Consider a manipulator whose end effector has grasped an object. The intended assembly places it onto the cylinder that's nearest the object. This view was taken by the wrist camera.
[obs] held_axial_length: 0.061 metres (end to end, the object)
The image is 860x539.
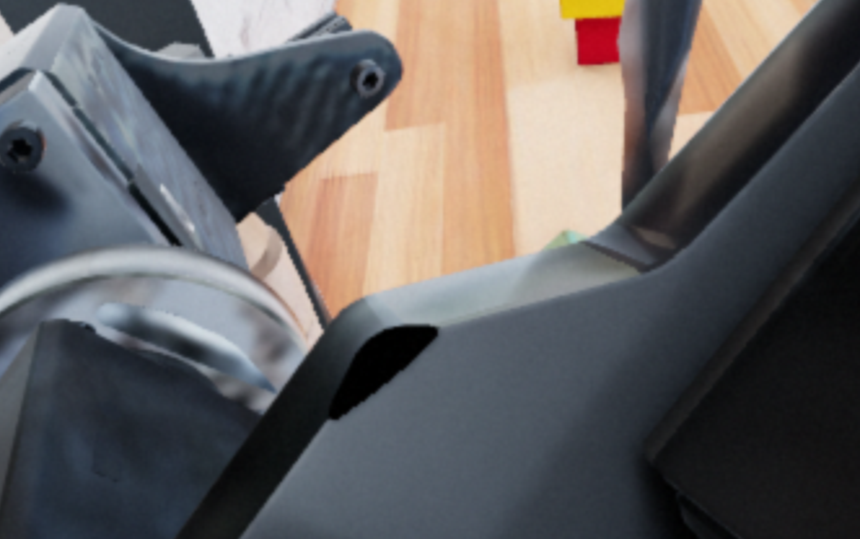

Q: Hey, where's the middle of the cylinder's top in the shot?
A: [235, 257]
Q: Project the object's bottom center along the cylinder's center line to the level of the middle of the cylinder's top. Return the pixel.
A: [235, 257]
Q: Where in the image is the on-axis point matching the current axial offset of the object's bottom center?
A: [231, 249]
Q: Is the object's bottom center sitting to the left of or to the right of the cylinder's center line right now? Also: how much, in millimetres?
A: left, 0.1 mm
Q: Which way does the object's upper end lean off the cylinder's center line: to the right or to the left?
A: left
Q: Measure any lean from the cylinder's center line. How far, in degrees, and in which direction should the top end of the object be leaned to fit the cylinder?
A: 7° to the right
